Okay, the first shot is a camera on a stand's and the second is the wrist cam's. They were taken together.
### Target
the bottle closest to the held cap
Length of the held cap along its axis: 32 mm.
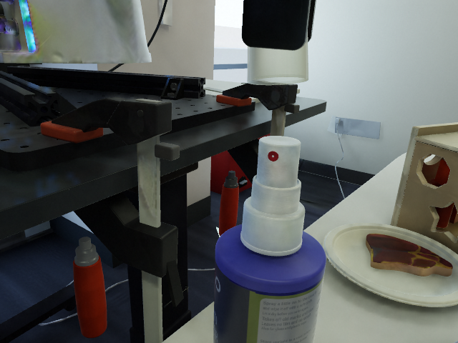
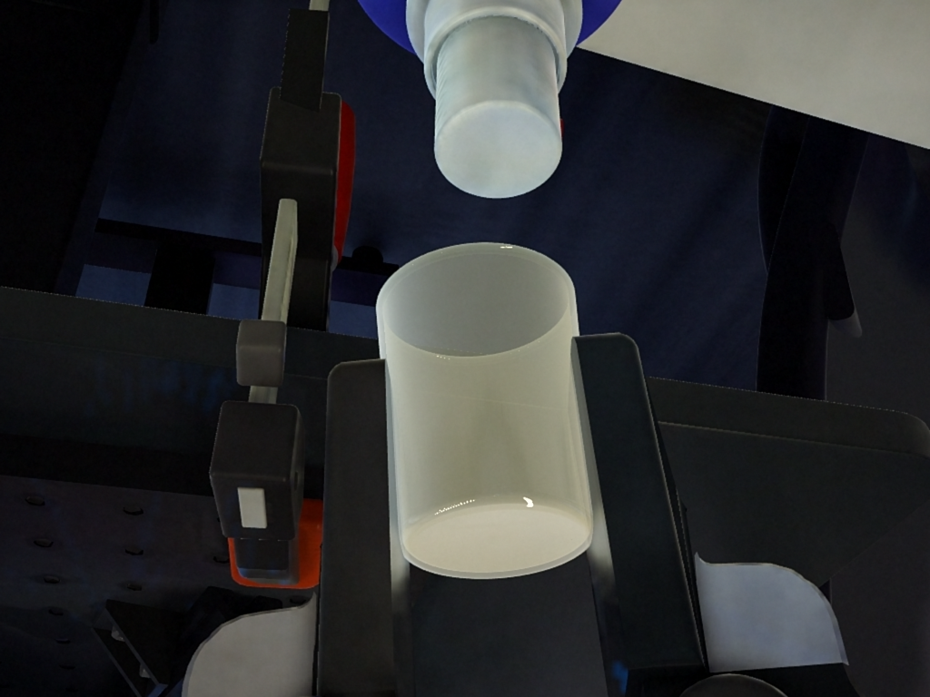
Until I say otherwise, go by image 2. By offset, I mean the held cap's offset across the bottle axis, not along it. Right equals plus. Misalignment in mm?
-3.5 mm
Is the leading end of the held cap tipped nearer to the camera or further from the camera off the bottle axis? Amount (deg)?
5 degrees nearer
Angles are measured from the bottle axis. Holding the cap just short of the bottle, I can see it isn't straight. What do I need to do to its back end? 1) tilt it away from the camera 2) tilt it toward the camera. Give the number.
2
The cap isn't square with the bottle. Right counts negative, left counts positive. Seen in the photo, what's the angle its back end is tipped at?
-3°
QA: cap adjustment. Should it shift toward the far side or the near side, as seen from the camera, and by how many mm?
Near side, 3.7 mm
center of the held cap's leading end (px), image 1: x=277, y=80
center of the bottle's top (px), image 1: x=280, y=140
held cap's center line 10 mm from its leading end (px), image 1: x=277, y=54
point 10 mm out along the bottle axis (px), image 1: x=282, y=116
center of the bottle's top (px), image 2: x=498, y=154
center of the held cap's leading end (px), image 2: x=475, y=305
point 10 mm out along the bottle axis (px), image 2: x=500, y=206
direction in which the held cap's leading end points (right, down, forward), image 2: [-0.07, -0.83, 0.55]
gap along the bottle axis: 23.4 mm
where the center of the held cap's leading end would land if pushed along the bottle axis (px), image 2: x=473, y=175
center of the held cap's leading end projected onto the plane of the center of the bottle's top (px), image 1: x=272, y=137
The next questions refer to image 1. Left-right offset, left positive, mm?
3.1 mm
